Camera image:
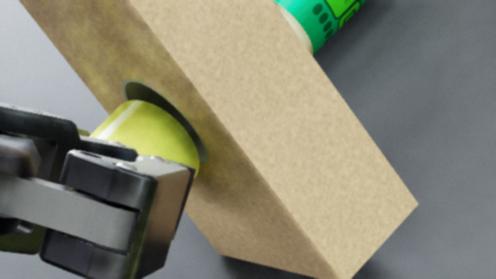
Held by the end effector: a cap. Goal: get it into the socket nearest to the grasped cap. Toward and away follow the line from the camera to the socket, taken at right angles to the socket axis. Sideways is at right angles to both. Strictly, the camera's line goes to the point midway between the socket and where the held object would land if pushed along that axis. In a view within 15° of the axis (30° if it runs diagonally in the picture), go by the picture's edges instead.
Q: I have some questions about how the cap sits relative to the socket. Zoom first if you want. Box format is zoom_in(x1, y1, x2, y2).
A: zoom_in(100, 30, 280, 210)
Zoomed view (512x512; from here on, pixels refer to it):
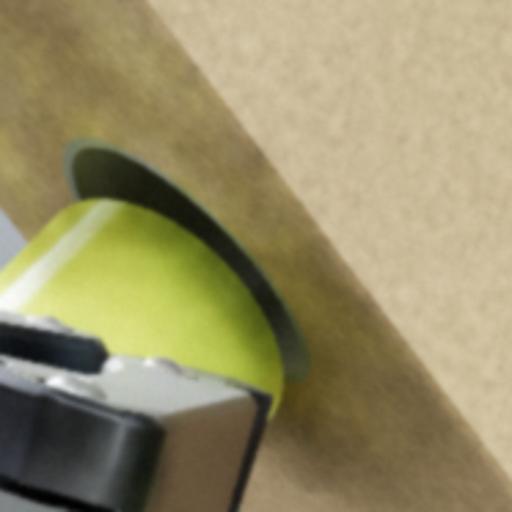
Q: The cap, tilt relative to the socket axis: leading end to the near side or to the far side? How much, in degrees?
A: 16 degrees to the far side
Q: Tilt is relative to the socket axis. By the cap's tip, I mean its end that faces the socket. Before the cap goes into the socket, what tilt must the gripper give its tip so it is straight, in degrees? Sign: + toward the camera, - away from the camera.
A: +16°
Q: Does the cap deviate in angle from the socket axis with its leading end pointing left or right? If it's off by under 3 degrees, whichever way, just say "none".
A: none
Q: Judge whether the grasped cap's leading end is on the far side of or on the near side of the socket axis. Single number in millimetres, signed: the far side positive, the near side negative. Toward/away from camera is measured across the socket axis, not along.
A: 5.3
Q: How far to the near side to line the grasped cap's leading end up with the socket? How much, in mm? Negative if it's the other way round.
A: 5.3
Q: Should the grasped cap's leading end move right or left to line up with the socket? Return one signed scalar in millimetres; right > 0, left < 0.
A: -2.4
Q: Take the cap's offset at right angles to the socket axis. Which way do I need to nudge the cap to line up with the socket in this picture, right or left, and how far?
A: Left, 2.4 mm
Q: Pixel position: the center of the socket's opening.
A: [185, 262]
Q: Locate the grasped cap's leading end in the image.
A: [162, 318]
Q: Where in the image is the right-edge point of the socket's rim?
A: [294, 370]
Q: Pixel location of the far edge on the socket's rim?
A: [152, 295]
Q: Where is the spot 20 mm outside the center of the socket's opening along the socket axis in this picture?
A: [54, 393]
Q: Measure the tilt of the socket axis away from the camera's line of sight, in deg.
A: 72
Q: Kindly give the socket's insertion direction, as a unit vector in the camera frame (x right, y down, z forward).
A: [0.66, -0.67, 0.34]
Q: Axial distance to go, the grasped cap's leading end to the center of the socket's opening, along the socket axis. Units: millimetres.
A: 4.4 mm
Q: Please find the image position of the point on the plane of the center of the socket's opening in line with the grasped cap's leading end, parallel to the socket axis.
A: [190, 289]
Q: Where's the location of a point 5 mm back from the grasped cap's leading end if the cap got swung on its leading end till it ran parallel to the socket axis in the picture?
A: [130, 350]
